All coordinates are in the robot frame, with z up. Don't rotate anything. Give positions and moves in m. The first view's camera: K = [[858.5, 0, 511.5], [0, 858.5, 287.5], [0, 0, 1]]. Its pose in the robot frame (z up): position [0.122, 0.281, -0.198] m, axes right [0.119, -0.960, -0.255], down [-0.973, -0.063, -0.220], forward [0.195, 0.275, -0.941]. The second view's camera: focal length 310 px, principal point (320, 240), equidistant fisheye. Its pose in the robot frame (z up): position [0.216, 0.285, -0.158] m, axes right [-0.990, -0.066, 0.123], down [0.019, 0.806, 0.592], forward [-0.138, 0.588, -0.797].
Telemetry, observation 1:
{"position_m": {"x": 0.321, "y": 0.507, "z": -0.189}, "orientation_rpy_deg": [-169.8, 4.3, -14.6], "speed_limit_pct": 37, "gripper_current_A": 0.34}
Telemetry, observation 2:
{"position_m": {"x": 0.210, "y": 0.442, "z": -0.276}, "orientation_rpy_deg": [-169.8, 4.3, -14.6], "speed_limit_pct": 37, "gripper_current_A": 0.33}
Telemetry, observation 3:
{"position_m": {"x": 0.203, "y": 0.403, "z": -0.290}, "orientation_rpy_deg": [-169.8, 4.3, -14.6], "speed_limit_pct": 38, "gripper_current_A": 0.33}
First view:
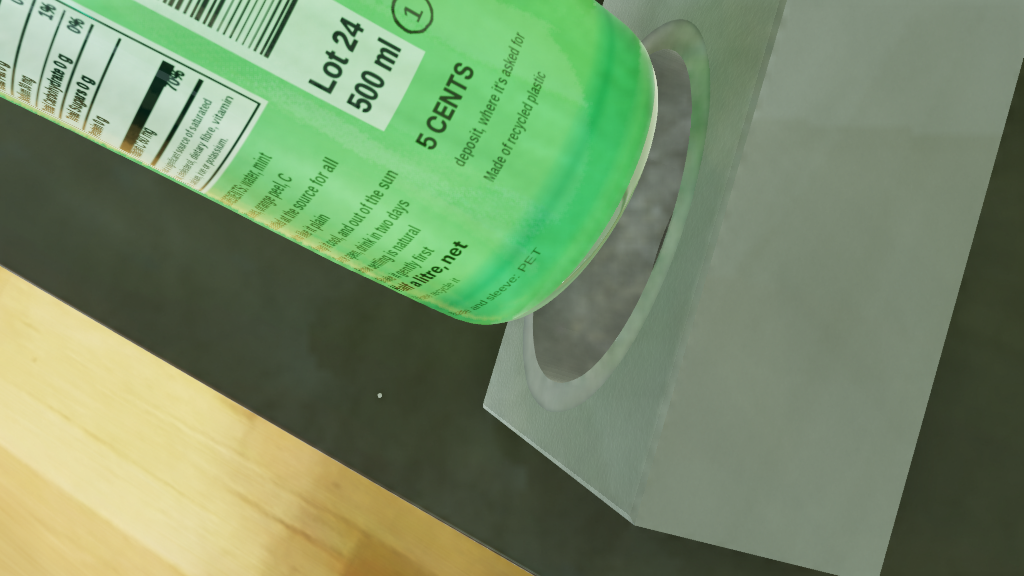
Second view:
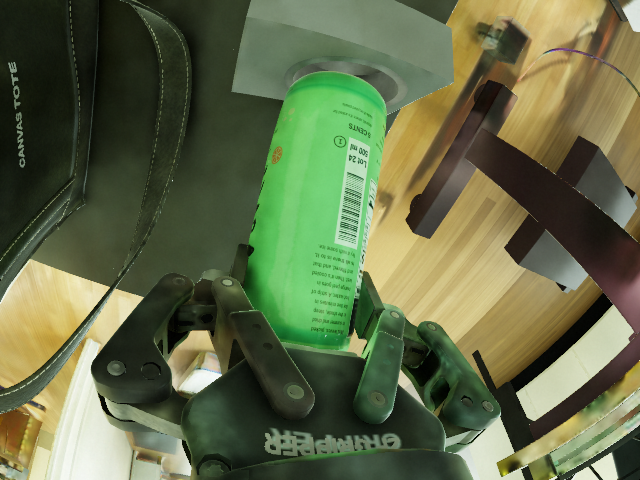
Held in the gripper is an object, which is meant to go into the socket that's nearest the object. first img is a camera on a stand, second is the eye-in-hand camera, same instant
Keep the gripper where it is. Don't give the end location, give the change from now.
{"x": 0.000, "y": 0.000, "z": 0.000}
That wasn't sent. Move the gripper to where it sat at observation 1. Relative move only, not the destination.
{"x": 0.118, "y": 0.104, "z": 0.101}
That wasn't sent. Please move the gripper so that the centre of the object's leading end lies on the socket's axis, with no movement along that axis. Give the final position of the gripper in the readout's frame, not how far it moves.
{"x": 0.199, "y": 0.402, "z": -0.287}
